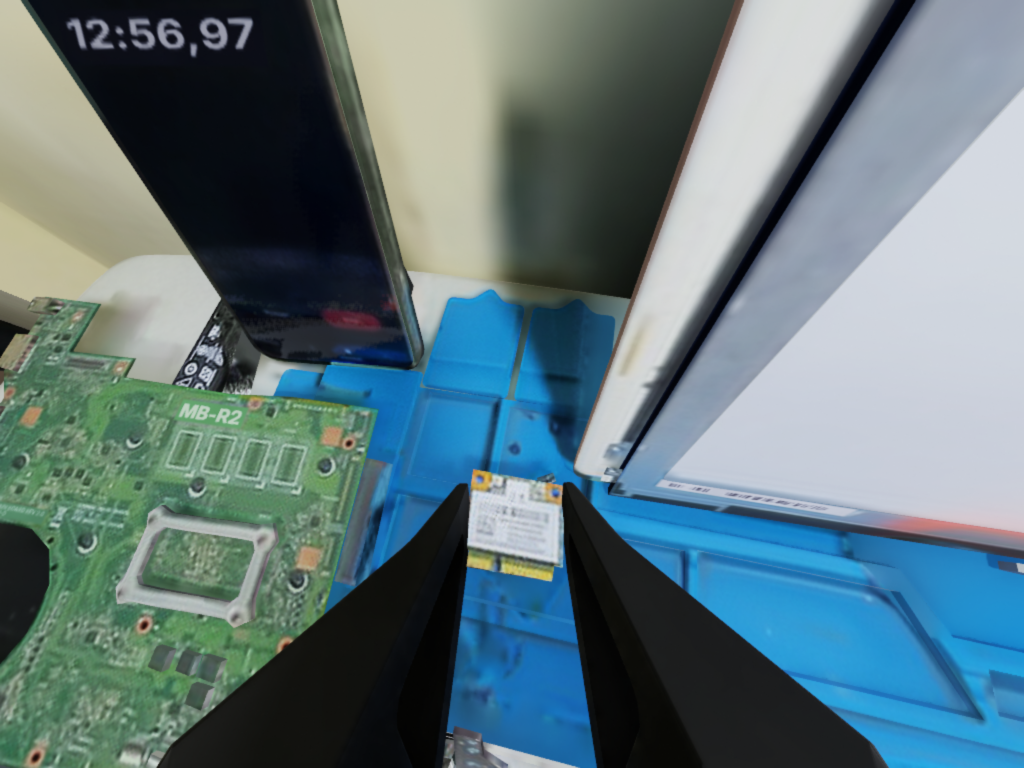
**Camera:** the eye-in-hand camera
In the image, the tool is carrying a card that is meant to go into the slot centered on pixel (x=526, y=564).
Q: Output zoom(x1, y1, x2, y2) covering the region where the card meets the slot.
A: zoom(190, 248, 710, 768)
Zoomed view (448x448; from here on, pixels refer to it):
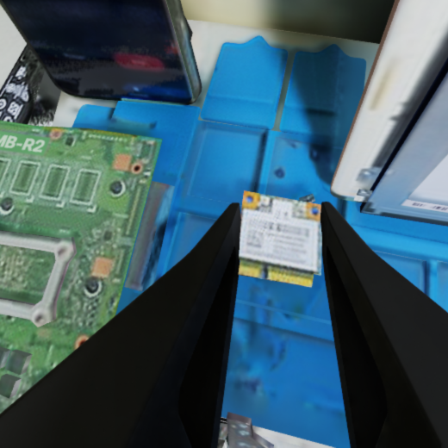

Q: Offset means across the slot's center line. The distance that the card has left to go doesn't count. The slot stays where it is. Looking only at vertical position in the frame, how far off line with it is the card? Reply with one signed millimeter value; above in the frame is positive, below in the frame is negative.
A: +14.8 mm

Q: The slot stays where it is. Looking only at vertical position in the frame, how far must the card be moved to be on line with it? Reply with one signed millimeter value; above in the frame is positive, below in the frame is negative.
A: -14.8 mm

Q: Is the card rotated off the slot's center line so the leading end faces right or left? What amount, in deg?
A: 3 deg left

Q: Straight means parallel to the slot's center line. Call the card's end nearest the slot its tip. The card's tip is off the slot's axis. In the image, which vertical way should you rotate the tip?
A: Up

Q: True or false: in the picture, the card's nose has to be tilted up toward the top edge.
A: True
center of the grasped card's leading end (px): (279, 236)
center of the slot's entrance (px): (290, 272)
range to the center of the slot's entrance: 13.9 cm
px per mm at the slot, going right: 2.4
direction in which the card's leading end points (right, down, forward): [0.02, 0.55, 0.83]

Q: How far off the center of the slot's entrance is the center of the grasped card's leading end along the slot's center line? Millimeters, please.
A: Unclear from nearly end-on: roughly 15 to 30 mm. A look from the side would help.
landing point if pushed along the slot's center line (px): (282, 234)
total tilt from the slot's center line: 14 deg
